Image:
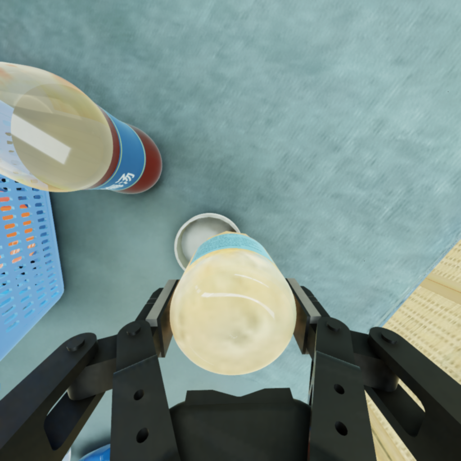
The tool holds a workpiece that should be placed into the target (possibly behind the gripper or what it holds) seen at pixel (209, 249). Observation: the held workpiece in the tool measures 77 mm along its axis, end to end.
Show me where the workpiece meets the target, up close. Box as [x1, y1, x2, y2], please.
[110, 180, 300, 370]
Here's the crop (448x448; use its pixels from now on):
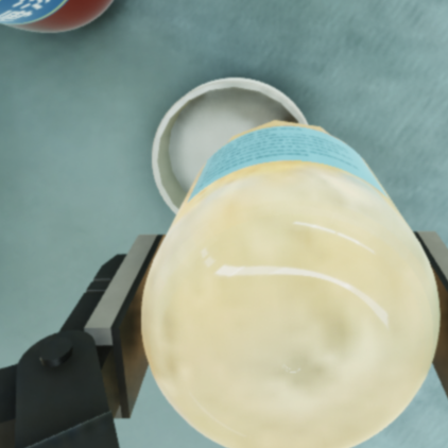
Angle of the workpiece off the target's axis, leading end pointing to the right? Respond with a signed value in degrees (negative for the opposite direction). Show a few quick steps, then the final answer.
Leading end at (284, 202)
50 mm back along its center line: (289, 281)
If it were straight, that would be at (287, 279)
The difference has a component of 1.3 px to the right
At about 3.87 px/mm, that's 1.3 / 3.87 = 0.3 mm
Its rear end leans asin(0.3 / 50) = 0° that way
=> 0
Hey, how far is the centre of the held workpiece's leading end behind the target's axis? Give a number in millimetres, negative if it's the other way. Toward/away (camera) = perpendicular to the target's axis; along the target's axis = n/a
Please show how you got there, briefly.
Leading end at (284, 202), target at (234, 162)
Gap along the axis ≈ 24.4 mm
Pushed straight in, it lands at (283, 180)
Its miss has a component of 11.6 px away from the viewer
Scale that way ≈ 2.24 px/mm
Offset = 11.6 / 2.24 = 5.2 mm
=> +5.2
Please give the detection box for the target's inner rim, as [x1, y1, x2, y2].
[157, 87, 310, 233]
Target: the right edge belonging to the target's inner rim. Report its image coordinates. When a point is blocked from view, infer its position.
(309, 171)
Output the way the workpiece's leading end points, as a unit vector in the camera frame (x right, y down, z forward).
[-0.02, -0.21, 0.98]
